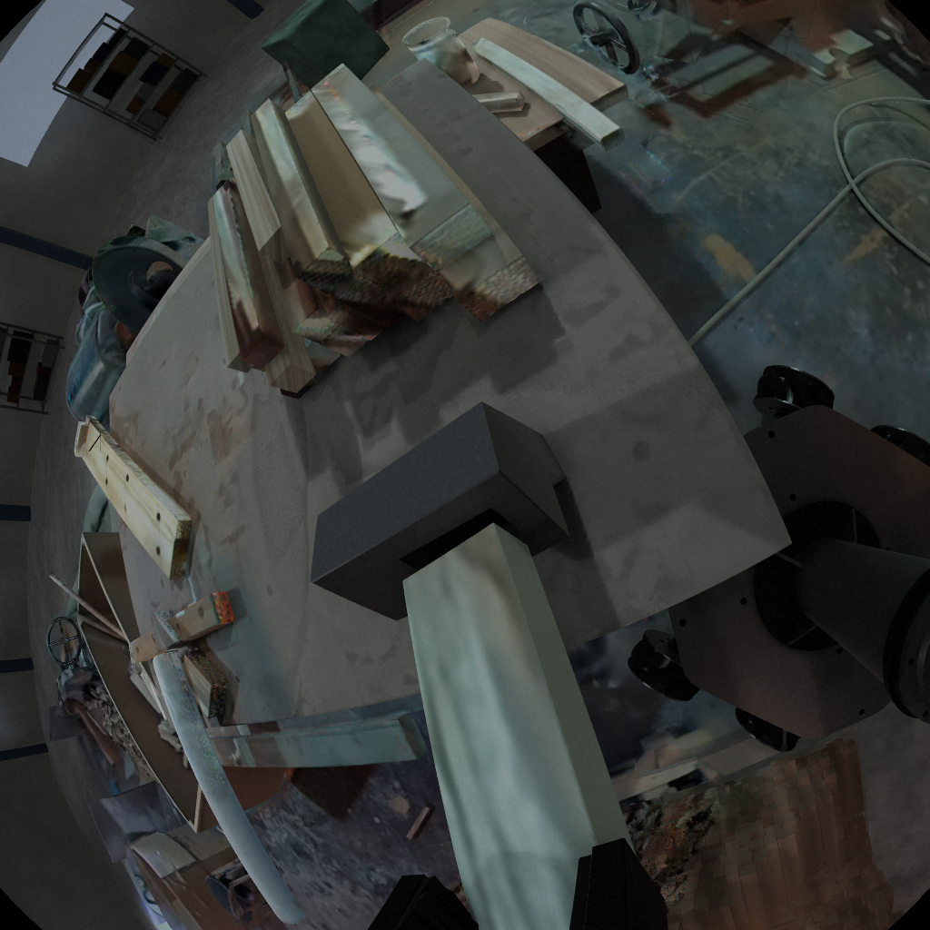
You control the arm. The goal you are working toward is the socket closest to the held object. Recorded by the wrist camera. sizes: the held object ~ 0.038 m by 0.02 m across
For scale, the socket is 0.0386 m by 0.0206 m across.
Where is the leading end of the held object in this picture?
(464, 563)
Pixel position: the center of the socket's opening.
(461, 548)
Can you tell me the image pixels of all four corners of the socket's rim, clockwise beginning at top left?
(398, 559), (491, 507), (525, 535), (437, 580)
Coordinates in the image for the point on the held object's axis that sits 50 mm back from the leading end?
(503, 710)
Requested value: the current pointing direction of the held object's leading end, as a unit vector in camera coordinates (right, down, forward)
[-0.21, -0.68, 0.71]
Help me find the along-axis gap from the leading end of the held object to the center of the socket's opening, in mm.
6.4 mm
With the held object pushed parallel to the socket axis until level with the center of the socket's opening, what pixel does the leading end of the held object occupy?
(462, 547)
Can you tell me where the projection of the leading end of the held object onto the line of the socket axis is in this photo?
(463, 563)
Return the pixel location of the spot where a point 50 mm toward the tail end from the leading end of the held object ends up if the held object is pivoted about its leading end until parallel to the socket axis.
(487, 713)
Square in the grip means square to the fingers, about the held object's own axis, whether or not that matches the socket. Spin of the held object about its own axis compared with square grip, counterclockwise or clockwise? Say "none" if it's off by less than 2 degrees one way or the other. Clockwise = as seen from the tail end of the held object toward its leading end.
counterclockwise
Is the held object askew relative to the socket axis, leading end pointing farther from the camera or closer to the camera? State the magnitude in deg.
0 degrees
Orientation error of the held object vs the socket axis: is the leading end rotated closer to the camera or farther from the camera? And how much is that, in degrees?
0 degrees
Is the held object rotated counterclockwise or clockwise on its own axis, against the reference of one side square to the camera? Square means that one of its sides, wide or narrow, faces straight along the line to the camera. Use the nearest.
counterclockwise
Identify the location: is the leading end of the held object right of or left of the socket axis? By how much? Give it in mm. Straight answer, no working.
right, 0.3 mm
